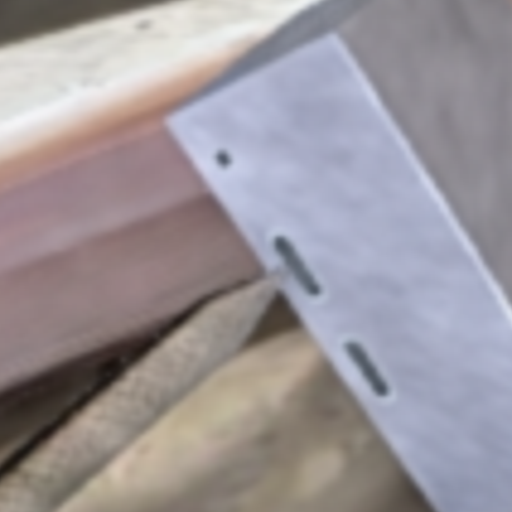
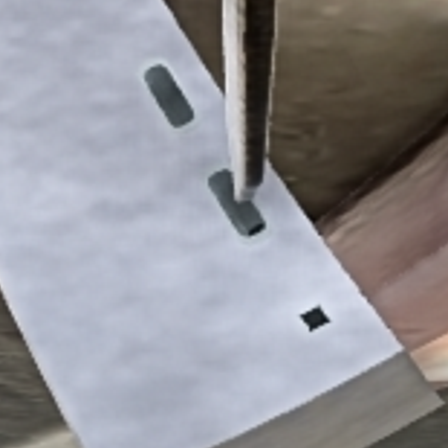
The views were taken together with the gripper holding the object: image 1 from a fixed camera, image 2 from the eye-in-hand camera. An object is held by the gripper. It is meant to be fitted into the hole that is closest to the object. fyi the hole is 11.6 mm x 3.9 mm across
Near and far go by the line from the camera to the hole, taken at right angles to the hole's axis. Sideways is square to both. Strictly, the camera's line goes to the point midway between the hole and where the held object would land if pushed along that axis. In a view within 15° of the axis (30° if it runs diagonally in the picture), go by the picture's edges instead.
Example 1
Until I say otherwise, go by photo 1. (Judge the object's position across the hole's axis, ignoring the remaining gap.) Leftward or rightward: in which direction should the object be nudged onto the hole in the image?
Rightward
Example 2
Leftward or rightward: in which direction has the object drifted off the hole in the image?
Leftward
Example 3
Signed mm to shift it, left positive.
-1 mm
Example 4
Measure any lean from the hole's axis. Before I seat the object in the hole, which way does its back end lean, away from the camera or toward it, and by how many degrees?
Away from the camera, by 14 degrees.
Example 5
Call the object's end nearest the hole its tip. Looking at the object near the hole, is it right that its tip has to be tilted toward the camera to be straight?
No
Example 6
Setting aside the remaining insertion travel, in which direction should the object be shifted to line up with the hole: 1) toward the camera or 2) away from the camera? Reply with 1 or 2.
1
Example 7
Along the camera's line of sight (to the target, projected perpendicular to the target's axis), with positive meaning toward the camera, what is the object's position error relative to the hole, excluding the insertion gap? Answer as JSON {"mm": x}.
{"mm": -1}
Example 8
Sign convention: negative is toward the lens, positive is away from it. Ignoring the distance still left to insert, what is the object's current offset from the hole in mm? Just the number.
1
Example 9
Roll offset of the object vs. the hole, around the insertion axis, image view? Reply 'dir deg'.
cw 15
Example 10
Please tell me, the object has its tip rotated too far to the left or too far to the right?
Too far to the right.
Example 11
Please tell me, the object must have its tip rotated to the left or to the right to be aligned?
To the left.
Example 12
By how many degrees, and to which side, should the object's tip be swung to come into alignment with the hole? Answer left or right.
6 degrees, left
